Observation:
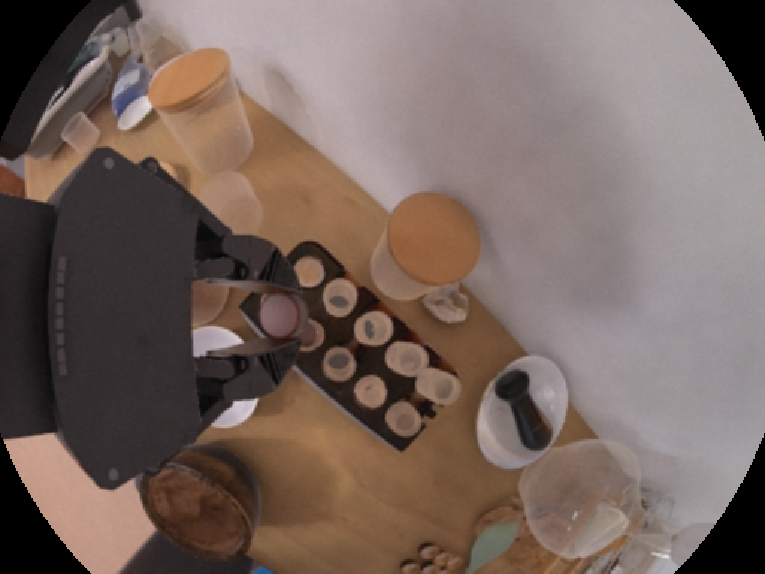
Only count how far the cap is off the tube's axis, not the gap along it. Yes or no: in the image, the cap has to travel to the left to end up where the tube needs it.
No

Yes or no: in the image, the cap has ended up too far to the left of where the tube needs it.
Yes

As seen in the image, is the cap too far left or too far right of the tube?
Too far left

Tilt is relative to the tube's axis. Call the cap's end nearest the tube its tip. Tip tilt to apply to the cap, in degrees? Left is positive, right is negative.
+15°

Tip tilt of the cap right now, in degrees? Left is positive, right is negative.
-15°

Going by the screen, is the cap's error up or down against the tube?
The error is up on the screen.

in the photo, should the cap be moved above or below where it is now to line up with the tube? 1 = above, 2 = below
2

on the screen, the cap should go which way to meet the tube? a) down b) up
a
